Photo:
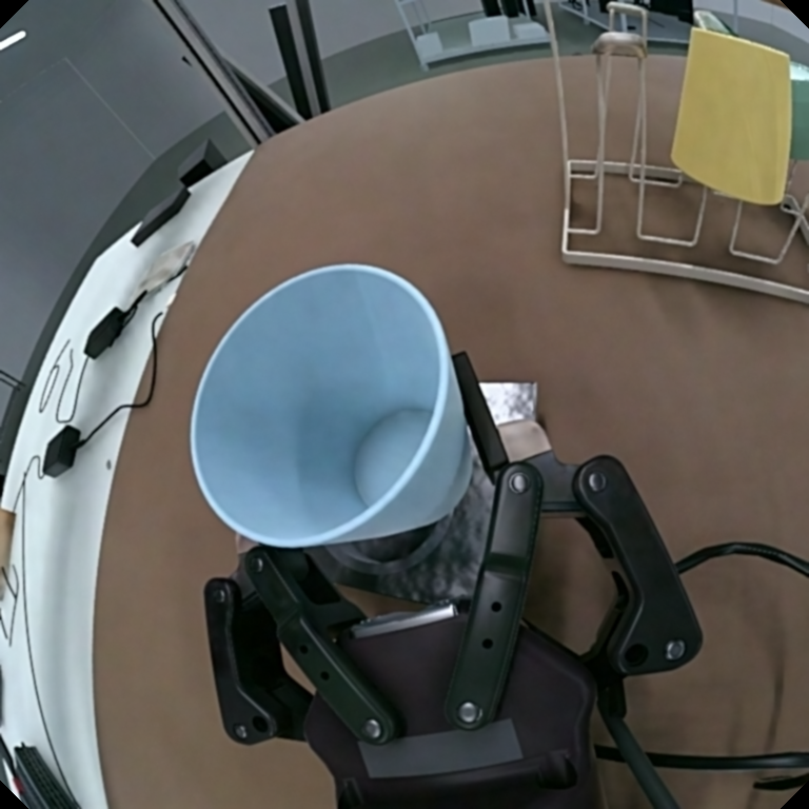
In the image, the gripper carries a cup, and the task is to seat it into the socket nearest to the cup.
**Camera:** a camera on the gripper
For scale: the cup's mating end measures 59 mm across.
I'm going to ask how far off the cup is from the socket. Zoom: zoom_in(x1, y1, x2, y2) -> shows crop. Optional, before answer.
zoom_in(210, 280, 620, 690)
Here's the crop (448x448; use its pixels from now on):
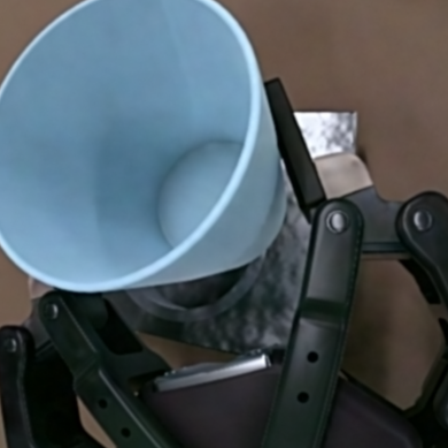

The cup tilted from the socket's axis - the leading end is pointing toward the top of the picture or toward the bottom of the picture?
Up

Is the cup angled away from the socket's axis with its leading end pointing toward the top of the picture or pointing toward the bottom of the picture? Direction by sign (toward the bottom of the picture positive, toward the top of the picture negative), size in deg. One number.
-3.2

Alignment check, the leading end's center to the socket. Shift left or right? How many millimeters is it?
19.6 mm left

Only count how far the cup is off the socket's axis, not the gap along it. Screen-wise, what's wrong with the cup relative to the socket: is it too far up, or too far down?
It's too far up on the screen.

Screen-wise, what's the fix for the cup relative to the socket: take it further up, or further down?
Take it further down on the screen.
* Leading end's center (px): (219, 203)
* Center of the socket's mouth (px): (183, 238)
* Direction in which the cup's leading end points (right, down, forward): [0.34, 0.35, 0.87]
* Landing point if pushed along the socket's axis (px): (227, 210)
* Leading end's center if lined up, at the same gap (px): (172, 232)
